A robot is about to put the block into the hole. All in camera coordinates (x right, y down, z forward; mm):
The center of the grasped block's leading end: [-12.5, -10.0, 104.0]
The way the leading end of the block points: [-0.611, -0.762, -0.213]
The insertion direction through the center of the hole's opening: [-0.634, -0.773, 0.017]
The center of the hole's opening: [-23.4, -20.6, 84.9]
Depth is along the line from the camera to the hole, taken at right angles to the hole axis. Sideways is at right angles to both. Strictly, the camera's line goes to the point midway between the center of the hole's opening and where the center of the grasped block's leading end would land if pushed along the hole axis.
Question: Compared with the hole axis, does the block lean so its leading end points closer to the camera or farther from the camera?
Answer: closer

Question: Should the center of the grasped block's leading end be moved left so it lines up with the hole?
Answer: yes

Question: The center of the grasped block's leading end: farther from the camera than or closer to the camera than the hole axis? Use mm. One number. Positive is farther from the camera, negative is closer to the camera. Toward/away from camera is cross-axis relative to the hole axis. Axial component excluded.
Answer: 19
